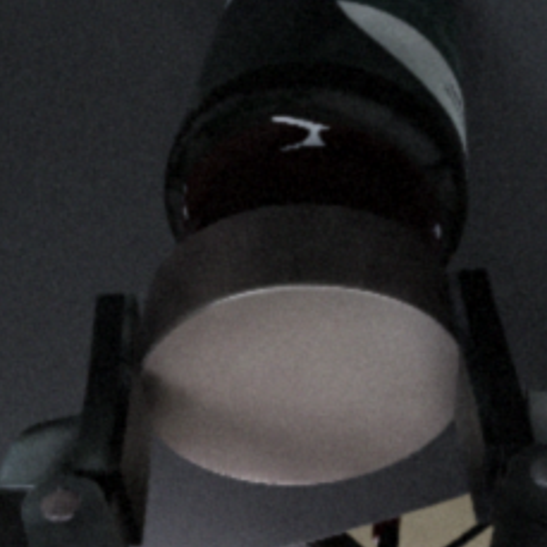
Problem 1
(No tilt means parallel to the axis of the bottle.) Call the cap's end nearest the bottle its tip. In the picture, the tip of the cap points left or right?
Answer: left

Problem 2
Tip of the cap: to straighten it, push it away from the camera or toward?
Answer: Away

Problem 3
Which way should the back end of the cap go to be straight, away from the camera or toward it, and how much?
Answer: Toward the camera, 3 degrees.

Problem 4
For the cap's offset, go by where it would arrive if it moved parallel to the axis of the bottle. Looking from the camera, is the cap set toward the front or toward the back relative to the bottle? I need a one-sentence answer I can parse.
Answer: It is set toward the front.

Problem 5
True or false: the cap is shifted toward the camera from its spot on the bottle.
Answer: True

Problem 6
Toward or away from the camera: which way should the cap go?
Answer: Away from the camera
